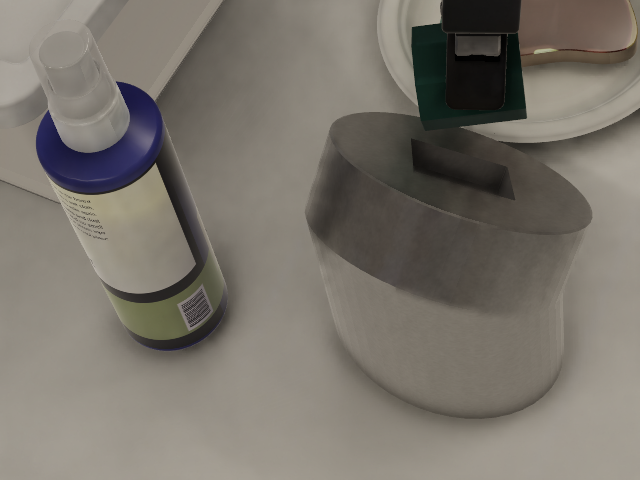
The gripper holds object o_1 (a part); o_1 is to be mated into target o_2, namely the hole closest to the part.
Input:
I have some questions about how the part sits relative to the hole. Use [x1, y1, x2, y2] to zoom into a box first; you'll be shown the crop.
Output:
[360, 30, 570, 240]
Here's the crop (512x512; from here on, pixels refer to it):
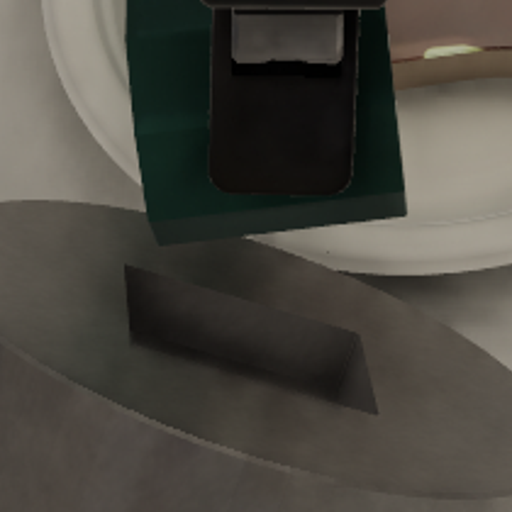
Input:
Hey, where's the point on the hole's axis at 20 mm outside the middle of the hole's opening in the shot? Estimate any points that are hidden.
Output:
[288, 227]
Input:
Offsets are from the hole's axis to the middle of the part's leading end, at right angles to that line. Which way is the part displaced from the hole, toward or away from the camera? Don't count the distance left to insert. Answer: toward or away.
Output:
away
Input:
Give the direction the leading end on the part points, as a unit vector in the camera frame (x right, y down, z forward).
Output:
[0.17, 0.82, 0.55]
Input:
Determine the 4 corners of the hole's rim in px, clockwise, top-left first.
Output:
[123, 263], [359, 333], [379, 416], [130, 343]
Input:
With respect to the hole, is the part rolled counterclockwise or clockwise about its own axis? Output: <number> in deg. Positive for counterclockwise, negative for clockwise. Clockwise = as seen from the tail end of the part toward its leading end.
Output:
-1.0
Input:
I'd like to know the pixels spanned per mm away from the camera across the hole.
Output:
1.9
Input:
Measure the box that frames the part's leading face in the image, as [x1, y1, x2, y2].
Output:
[157, 163, 408, 251]
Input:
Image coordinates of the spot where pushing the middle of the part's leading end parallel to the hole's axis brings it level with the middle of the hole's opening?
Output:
[237, 328]
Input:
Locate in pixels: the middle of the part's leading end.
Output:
[280, 206]
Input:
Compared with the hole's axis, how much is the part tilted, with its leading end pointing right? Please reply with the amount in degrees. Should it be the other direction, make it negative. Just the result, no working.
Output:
23.4
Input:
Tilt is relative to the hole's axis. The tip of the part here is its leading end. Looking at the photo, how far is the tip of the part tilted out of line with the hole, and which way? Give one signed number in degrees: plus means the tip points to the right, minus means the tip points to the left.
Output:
23.4°
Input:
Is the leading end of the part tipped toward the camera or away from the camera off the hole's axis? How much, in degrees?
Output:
17.2° away
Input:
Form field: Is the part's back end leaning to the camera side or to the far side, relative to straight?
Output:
The back end leans 17.2° to the camera side.
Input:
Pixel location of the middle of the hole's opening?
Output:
[248, 338]
